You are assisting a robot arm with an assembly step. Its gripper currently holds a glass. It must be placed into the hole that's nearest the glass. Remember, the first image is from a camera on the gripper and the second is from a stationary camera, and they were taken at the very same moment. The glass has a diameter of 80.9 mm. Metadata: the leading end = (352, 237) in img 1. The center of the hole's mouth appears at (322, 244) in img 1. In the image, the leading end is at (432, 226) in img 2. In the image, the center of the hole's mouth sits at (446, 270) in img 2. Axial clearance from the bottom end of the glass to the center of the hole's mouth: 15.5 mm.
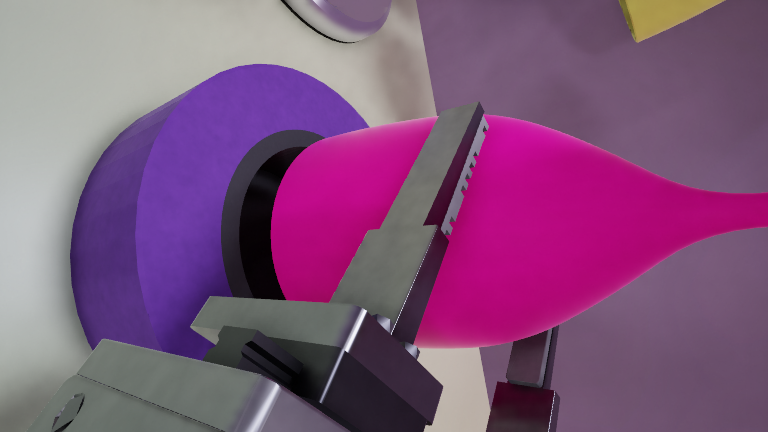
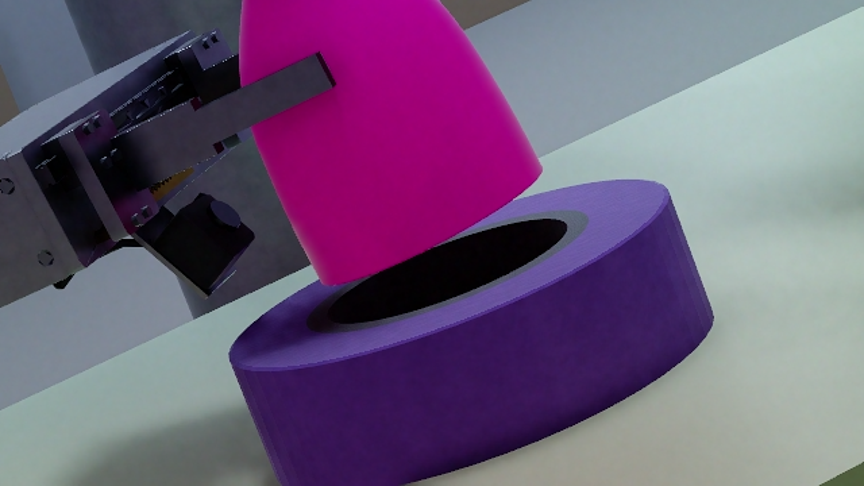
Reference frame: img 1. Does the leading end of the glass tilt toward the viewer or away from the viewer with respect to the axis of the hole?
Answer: Away
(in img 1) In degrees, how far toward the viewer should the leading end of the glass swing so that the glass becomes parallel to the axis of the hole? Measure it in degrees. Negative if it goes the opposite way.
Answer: 5
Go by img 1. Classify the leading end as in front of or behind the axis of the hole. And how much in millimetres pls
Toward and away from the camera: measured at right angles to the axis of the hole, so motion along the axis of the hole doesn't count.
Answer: Behind, 1.1 mm
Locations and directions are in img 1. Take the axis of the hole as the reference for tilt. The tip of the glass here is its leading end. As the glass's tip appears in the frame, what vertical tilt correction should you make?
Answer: Tip tilted down
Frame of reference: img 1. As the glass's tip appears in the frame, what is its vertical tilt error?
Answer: Tip tilted up
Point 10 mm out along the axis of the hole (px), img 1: (340, 240)
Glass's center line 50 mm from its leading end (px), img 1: (462, 229)
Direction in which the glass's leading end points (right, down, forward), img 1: [-0.78, 0.08, 0.63]
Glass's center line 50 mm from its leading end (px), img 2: (361, 90)
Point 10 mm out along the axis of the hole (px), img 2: (436, 242)
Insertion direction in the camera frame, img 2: [0.35, 0.91, 0.20]
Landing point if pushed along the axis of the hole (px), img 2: (449, 269)
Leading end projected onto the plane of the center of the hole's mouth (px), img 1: (324, 242)
